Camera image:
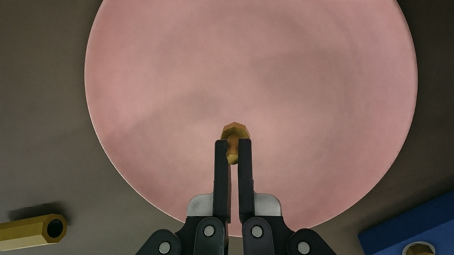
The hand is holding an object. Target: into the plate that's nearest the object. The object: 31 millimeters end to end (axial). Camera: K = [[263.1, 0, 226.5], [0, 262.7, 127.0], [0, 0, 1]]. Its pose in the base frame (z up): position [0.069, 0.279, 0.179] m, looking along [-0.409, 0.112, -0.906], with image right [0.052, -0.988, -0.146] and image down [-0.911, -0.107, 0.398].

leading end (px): (235, 134)
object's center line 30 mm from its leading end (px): (232, 158)
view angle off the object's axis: 22 degrees
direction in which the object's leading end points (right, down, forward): [0.07, -0.35, 0.93]
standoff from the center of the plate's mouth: 1.08 cm
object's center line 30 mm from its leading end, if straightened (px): (228, 161)
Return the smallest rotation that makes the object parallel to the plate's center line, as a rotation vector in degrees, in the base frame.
[-4, -3, 0]
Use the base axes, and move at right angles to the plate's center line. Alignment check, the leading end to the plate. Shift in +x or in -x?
+x
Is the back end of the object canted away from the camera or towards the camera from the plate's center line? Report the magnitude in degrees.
towards, 4 degrees
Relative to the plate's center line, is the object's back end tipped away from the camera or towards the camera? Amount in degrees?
towards, 4 degrees
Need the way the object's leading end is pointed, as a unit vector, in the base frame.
[-0.06, 0.07, -1.00]
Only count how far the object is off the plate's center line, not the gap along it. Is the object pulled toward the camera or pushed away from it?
pushed
